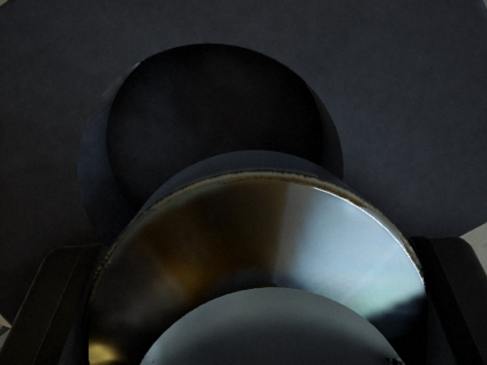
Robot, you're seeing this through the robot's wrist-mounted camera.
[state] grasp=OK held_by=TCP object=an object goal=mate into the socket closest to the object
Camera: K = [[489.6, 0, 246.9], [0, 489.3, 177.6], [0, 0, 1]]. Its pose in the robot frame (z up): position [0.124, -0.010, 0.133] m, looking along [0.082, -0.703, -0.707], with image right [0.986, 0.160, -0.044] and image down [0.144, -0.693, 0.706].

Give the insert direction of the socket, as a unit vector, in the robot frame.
[0.00, -0.43, -0.90]
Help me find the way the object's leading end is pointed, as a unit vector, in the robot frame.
[0.02, -0.59, -0.81]
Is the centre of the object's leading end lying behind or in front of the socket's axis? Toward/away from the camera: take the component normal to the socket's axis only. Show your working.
Leading end at (253, 279), socket at (211, 179)
Gap along the axis ≈ 5.5 mm
Pushed straight in, it lands at (251, 259)
Its miss has a component of 79.9 px away from the viewer
Scale that way ≈ 6.34 px/mm
Offset = 79.9 / 6.34 = 12.6 mm
Answer: behind
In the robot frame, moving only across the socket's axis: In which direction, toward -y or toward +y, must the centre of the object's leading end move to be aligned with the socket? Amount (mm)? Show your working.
Move to the right ≈ -5.8 mm, along [0.99, 0.14, -0.07]
Move away from the viewer ≈ -12.6 mm, along [0.15, -0.89, 0.43]
y: -5.8 × 0.14 + -12.6 × -0.89 = 10.4 mm
Answer: +y, 10.4 mm
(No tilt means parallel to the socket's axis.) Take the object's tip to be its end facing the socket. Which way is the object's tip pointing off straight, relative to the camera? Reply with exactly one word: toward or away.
away
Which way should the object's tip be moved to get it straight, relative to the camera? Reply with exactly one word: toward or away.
toward
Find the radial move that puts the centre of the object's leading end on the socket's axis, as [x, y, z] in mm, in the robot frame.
[-7.6, 10.4, -5.0]
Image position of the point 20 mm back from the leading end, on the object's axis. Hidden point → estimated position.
(263, 354)
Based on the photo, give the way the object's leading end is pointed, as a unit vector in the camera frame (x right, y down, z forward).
[-0.04, -0.16, 0.99]
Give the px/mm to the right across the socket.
7.2
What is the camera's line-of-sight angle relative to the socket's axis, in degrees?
20 degrees
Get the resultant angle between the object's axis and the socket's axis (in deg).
10 degrees
